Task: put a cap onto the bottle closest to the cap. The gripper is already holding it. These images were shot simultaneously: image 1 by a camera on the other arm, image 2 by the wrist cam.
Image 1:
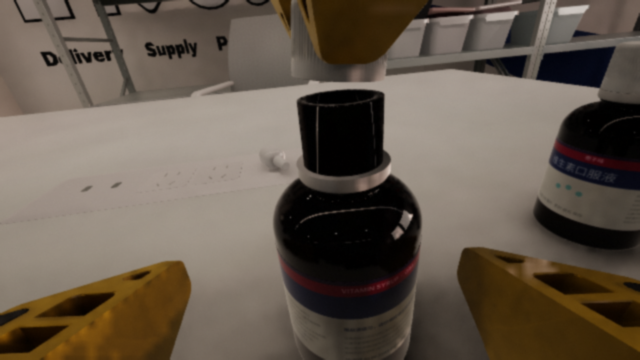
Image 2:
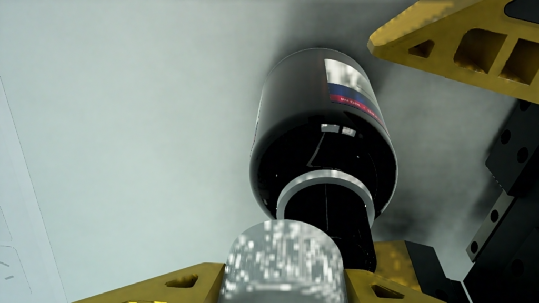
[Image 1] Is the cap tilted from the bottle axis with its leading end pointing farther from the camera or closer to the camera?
Closer
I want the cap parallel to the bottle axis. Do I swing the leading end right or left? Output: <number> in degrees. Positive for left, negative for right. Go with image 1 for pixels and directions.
-6
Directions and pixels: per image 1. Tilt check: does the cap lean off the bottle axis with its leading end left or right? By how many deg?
Left, 6 degrees
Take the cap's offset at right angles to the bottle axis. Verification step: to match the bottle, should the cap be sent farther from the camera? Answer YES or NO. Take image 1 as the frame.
NO
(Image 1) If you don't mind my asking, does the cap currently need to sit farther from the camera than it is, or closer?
closer
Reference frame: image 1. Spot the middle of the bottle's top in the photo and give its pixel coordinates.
(339, 96)
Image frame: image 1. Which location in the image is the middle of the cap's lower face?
(337, 77)
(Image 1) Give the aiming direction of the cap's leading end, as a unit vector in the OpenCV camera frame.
[-0.02, 0.90, 0.43]
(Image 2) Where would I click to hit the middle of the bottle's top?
(328, 264)
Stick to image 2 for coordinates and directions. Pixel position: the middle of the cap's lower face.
(284, 266)
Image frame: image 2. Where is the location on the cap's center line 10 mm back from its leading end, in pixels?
(283, 298)
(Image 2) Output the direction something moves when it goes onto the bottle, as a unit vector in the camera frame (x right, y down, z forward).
[0.06, -0.54, 0.84]
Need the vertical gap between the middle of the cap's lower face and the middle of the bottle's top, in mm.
4 mm
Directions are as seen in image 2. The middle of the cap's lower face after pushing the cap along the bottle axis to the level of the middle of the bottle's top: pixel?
(284, 254)
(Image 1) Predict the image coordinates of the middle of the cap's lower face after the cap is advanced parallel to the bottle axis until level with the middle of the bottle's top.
(338, 90)
